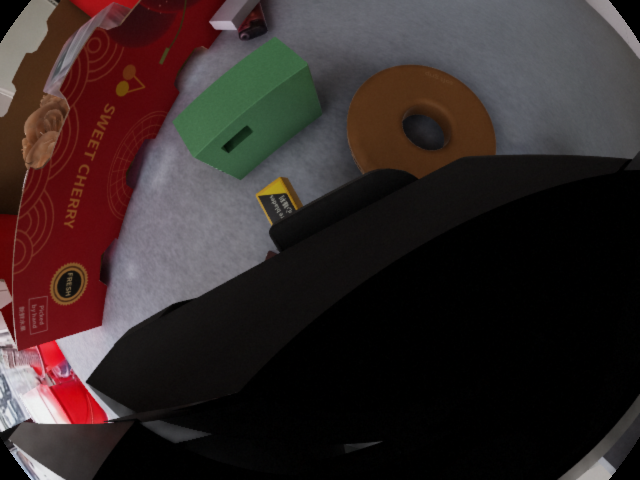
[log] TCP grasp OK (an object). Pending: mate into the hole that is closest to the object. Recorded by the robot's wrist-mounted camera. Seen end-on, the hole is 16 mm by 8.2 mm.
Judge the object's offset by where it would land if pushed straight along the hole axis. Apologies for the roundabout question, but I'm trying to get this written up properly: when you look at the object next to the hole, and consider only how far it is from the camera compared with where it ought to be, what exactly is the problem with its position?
It's too far from the camera

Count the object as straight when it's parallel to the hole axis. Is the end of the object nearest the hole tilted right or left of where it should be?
right

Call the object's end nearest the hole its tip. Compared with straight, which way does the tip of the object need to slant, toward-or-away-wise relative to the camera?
Away from the camera
